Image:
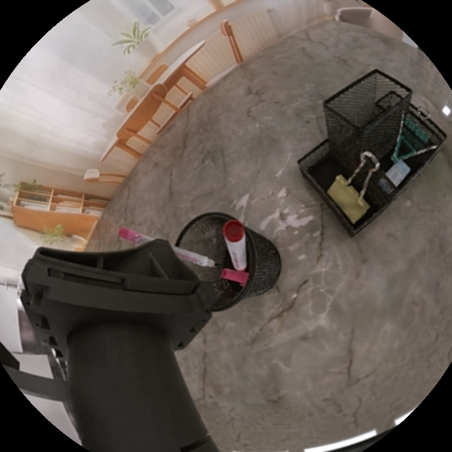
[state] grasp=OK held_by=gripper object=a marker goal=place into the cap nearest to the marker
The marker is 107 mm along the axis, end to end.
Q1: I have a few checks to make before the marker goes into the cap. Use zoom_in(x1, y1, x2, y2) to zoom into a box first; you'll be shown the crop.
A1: zoom_in(170, 210, 270, 310)
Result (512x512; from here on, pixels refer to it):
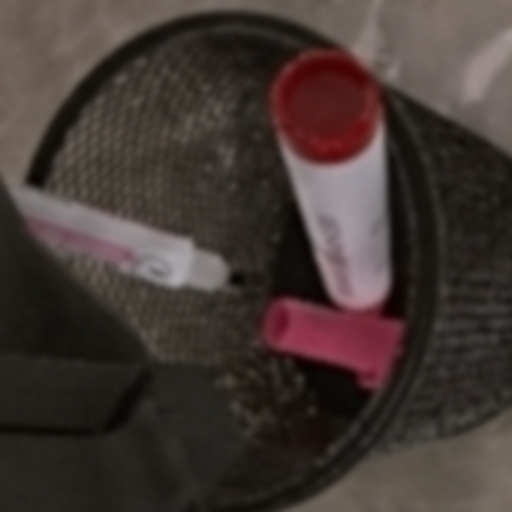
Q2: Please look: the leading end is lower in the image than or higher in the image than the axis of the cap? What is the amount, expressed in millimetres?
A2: higher, 6.5 mm
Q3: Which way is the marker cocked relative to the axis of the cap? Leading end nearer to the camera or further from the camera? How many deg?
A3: nearer, 2 deg
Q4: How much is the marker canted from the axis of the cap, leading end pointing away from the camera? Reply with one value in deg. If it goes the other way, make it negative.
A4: -2
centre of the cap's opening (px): (276, 322)
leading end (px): (246, 283)
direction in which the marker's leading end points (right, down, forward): [0.84, 0.35, 0.41]
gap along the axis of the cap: 9.4 mm
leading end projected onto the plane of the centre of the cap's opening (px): (283, 293)
